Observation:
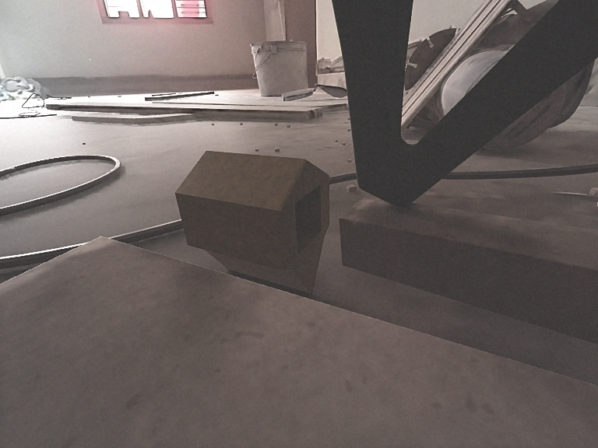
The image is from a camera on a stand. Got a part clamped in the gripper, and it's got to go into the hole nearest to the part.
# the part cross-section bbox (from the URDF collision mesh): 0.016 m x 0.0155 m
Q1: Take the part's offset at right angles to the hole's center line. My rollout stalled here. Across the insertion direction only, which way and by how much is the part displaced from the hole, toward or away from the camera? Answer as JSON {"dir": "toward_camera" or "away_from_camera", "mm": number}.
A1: {"dir": "away_from_camera", "mm": 3.0}
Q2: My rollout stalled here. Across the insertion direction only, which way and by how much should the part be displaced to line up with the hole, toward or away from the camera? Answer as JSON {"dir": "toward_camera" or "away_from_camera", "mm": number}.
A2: {"dir": "toward_camera", "mm": 3.0}
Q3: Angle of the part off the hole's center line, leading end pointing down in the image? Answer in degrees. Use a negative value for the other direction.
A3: -2
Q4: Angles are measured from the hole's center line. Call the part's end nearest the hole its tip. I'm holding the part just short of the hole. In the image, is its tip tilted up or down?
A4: Up
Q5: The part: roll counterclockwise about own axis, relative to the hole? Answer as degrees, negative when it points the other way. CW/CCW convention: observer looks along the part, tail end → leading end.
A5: 2
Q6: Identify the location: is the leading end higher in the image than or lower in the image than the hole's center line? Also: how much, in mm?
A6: 0.9 mm lower
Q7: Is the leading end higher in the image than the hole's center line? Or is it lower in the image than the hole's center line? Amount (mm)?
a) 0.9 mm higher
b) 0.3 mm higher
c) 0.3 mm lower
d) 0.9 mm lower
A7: d
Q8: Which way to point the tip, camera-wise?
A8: Toward the camera.
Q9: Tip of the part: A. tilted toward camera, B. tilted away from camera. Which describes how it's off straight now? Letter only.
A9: B
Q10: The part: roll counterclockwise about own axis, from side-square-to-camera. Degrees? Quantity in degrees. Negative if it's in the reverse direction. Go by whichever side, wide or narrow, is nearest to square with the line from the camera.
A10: 32
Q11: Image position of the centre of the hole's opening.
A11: (309, 218)
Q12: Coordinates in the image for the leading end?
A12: (353, 229)
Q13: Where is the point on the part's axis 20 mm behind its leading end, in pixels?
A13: (422, 245)
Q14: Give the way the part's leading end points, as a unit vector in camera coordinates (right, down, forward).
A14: [-0.78, -0.19, 0.60]
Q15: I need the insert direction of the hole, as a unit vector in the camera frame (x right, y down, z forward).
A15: [-0.88, -0.17, 0.44]
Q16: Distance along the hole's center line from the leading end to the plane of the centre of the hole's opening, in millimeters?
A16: 13.2 mm
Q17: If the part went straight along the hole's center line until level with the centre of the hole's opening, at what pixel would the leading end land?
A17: (312, 222)
